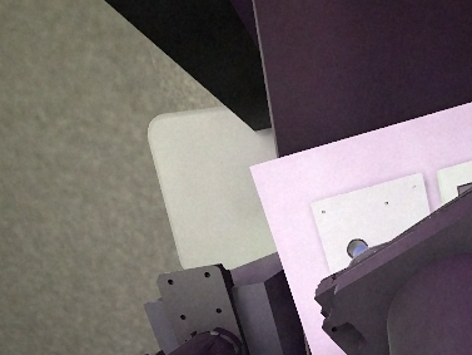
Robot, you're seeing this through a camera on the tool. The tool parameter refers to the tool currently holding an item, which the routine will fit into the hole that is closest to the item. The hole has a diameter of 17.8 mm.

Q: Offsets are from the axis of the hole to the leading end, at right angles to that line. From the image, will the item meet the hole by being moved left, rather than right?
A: Yes
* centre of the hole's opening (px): (357, 249)
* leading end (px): (362, 253)
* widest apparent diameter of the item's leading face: 18 px
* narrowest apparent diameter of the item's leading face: 17 px
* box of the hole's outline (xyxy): [348, 240, 366, 258]
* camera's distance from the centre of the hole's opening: 23.4 cm
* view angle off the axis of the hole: 7 degrees

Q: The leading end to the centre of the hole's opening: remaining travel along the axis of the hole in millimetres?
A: Can't tell exactly from nearly end-on: roughly 4 to 28 mm. A look from the side would settle it.
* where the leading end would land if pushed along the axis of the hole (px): (361, 249)
